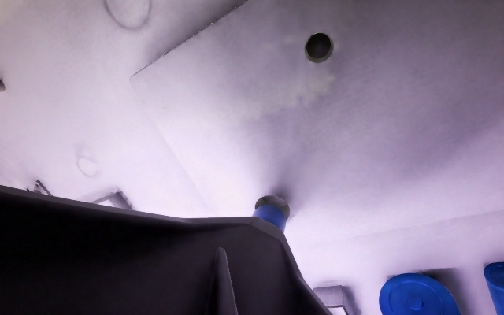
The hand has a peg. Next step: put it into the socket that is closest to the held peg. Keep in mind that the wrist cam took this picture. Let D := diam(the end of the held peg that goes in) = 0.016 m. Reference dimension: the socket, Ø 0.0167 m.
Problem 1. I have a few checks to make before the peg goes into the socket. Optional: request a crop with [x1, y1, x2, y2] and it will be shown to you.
[210, 170, 310, 270]
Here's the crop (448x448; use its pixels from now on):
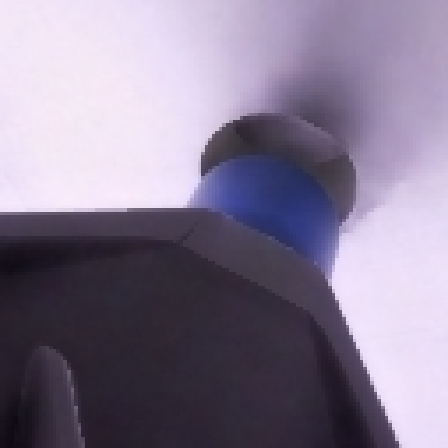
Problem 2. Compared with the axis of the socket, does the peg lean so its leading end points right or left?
Right
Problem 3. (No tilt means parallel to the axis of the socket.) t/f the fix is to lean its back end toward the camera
false
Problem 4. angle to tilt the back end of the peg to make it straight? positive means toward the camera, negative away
-15.7°
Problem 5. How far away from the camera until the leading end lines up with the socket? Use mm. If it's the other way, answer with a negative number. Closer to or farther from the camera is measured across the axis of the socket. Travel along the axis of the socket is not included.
-1.9
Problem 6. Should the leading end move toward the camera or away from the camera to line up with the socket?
Toward
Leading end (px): (262, 226)
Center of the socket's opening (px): (277, 180)
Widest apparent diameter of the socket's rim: 159 px
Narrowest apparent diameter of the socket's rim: 122 px
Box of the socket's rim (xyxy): [200, 115, 356, 241]
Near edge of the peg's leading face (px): (281, 156)
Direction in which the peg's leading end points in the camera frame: [0.24, -0.18, 0.95]
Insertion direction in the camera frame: [0.22, -0.45, 0.87]
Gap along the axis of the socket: 5.3 mm
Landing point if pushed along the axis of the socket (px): (271, 193)
